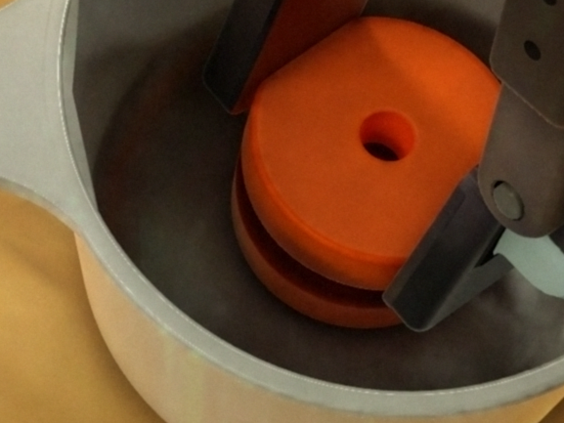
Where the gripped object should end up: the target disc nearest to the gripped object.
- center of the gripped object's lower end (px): (374, 167)
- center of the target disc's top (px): (368, 181)
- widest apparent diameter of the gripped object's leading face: 272 px
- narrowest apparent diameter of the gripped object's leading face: 237 px
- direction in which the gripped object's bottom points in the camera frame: [-0.13, 0.46, 0.88]
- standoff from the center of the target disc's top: 5.7 mm
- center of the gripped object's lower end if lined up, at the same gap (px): (372, 165)
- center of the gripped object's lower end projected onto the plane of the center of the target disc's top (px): (369, 183)

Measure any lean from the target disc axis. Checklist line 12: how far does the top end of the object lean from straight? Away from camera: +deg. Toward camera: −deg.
4°

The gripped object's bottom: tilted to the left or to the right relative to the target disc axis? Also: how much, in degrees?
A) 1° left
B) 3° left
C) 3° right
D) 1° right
B

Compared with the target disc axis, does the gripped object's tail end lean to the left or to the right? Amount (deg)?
right, 3°
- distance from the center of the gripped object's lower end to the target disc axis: 0.4 mm
